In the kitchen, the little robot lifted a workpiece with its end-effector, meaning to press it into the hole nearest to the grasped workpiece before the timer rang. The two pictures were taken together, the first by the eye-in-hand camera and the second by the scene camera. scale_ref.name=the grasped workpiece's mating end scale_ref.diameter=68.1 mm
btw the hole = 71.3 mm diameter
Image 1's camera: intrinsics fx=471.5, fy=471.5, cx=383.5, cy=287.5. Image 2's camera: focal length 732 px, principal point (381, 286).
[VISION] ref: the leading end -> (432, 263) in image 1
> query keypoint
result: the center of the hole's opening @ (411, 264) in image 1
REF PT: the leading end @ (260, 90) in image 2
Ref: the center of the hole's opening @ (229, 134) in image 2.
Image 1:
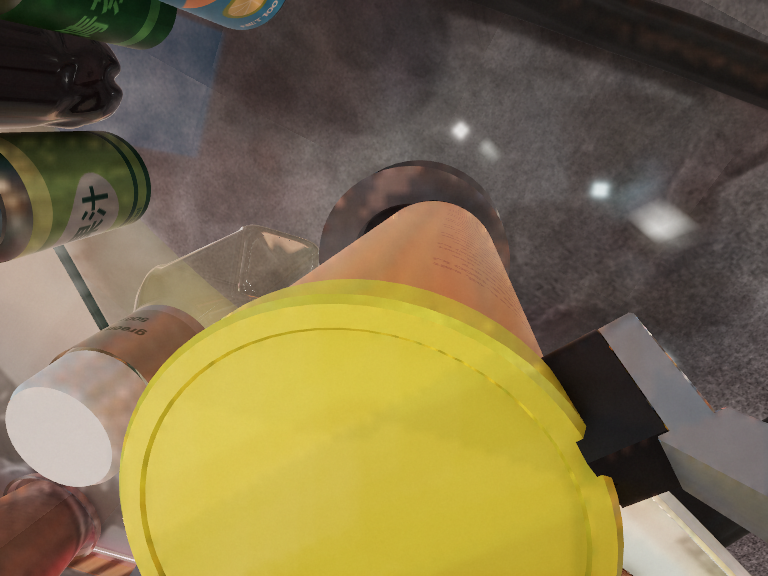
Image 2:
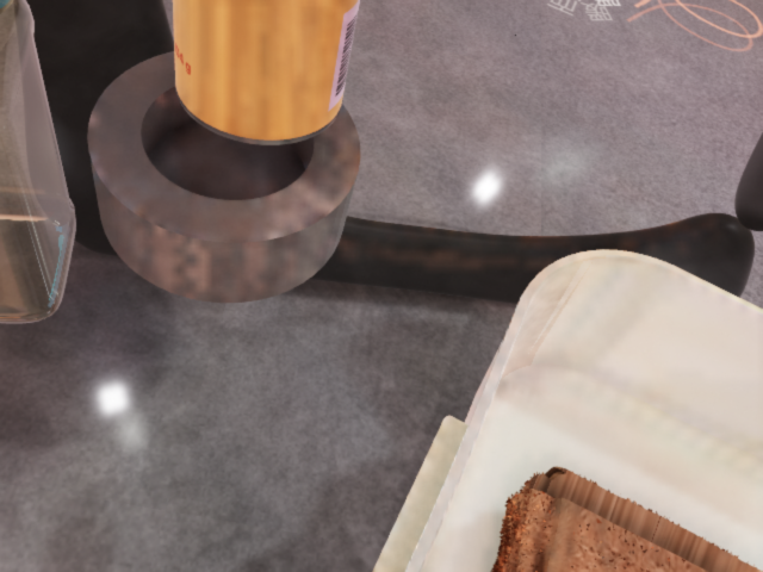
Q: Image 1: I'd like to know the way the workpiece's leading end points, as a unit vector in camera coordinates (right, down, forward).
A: [0.16, -0.24, 0.96]

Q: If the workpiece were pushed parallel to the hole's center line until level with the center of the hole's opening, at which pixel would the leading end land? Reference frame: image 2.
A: (257, 121)

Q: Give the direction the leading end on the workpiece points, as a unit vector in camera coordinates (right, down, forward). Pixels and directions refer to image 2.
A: [-0.19, 0.62, 0.76]

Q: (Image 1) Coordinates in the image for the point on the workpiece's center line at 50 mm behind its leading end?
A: (426, 285)

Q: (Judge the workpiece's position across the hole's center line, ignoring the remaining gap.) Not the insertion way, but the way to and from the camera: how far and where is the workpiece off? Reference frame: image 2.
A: 10 mm too far from the camera

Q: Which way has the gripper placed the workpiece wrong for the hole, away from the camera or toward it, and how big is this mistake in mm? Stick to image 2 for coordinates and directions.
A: Away from the camera, 10 mm.

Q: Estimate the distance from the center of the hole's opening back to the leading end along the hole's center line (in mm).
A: 17 mm

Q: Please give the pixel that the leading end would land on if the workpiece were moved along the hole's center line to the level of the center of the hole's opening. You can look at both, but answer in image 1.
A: (434, 255)

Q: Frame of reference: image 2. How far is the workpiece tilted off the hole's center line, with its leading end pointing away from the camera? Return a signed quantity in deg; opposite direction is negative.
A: -5

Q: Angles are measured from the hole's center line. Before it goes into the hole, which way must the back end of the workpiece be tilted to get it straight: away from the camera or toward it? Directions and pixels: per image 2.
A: The back end must be tilted 5° toward the camera.

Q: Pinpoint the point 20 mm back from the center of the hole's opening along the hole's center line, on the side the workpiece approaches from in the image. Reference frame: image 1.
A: (406, 274)

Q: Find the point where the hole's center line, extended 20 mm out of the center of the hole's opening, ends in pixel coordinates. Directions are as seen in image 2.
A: (231, 99)

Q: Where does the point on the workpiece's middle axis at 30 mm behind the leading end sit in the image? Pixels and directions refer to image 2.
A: (265, 26)

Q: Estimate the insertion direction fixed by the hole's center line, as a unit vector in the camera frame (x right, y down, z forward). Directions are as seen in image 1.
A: [0.17, -0.32, 0.93]
